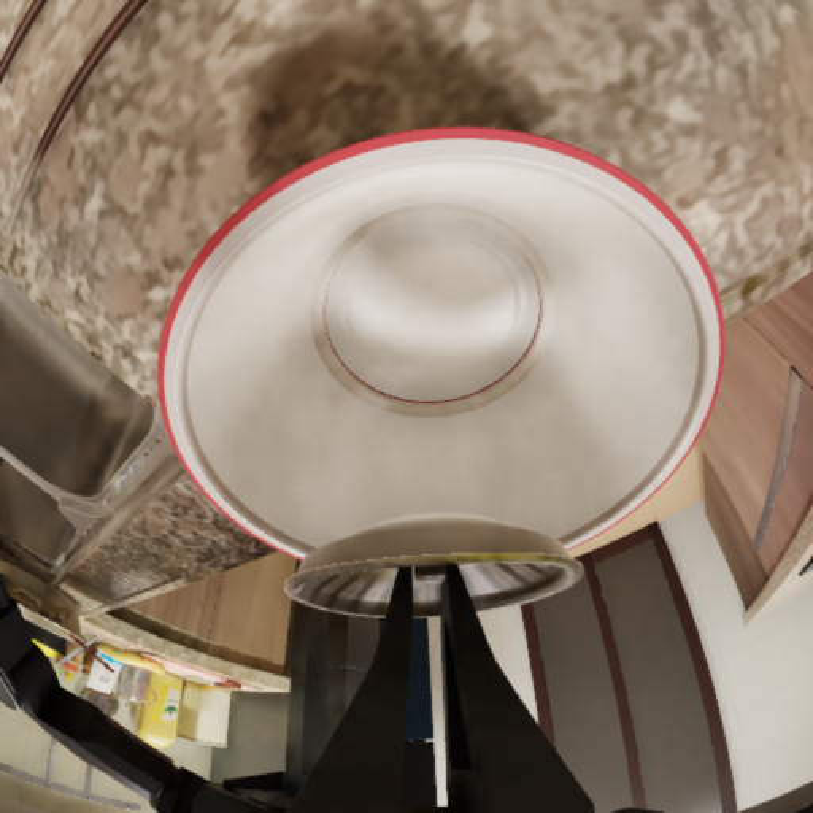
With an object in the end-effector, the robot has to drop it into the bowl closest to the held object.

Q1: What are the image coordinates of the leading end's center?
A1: (432, 542)
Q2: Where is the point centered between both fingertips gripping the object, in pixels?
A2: (427, 570)
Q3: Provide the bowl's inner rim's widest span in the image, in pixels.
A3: 521
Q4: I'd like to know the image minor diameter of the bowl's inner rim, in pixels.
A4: 401
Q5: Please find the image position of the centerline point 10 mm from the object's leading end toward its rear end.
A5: (433, 574)
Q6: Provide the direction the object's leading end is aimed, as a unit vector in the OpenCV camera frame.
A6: [-0.02, -0.79, 0.61]
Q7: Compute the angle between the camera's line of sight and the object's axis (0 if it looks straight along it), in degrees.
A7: 71.8
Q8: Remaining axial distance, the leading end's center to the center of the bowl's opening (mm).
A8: 10.6 mm
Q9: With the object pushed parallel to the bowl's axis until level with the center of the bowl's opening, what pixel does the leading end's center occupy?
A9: (429, 512)
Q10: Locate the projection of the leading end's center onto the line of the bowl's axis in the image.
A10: (461, 487)
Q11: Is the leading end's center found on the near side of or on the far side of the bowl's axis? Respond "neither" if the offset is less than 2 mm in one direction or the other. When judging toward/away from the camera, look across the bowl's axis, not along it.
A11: Far side
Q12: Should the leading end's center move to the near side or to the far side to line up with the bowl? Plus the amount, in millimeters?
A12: 26.5 mm to the near side
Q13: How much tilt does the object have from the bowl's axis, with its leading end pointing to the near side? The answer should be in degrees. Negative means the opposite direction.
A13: 9.9
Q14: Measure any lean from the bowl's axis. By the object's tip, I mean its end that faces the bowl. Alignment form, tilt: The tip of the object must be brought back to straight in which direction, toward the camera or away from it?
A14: The tip must be brought back 9.9° away from the camera.
